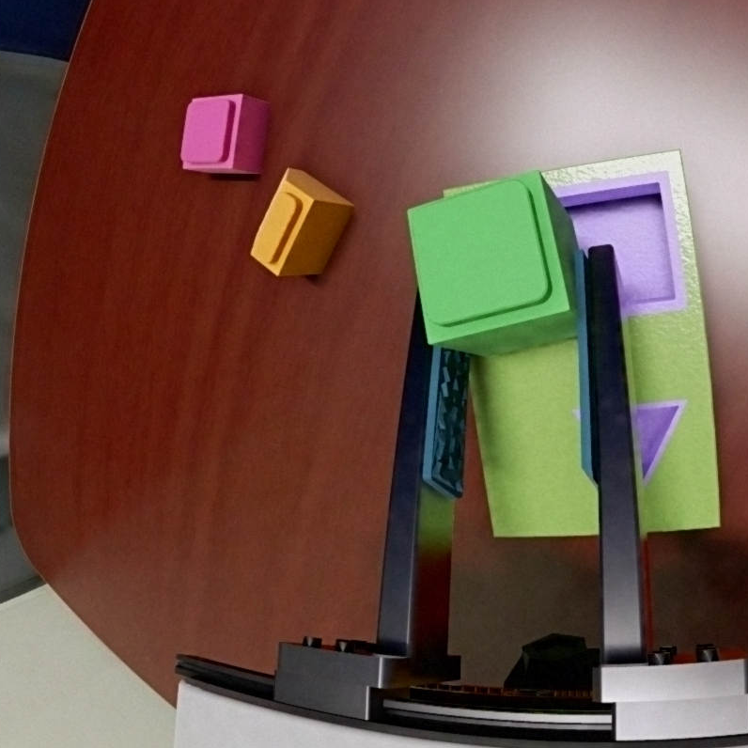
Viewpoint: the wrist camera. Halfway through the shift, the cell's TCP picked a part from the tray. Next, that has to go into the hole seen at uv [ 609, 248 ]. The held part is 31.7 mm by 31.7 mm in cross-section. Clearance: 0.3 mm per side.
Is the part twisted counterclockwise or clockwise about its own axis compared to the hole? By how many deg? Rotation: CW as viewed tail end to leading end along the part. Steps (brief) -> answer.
Across its leading end, its midline runs from (475, 301) to (584, 273)
Matched to the hole, that would run from (474, 295) to (586, 280)
So it's rolled about 7° counterclockwise
Final answer: 7° counterclockwise
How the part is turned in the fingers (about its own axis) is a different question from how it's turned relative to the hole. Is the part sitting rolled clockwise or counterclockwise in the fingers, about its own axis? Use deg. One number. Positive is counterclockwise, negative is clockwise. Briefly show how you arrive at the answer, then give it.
Across its leading end, its midline runs from (475, 301) to (584, 273)
Square in the fingers, that would run from (474, 295) to (586, 279)
So it's rolled about 6° counterclockwise
Final answer: 6
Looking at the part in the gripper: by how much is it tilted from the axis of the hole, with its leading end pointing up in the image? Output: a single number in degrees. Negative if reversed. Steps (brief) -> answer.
Leading end at (529, 287)
30 mm back along its center line: (495, 264)
If it were straight, that would be at (495, 293)
The difference has a component of 28.6 px up in the image
At about 4.44 px/mm, that's 28.6 / 4.44 = 6.4 mm
Its tail end leans asin(6.4 / 30) = 12° that way, so its leading end points down in the image
Final answer: -12
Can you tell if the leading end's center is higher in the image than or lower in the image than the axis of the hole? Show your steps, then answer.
Leading end at (529, 287), hole at (609, 248)
Gap along the axis ≈ 5.8 mm
Pushed straight in, it lands at (534, 287)
Its miss has a component of 39.4 px down in the image
Scale that way ≈ 3.59 px/mm
Offset = 39.4 / 3.59 = 11.0 mm
Final answer: lower
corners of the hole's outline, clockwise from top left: (544, 199), (659, 181), (675, 299), (560, 313)
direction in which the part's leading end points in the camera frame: [0.27, 0.12, 0.95]
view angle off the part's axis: 18°
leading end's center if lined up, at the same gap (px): (607, 247)
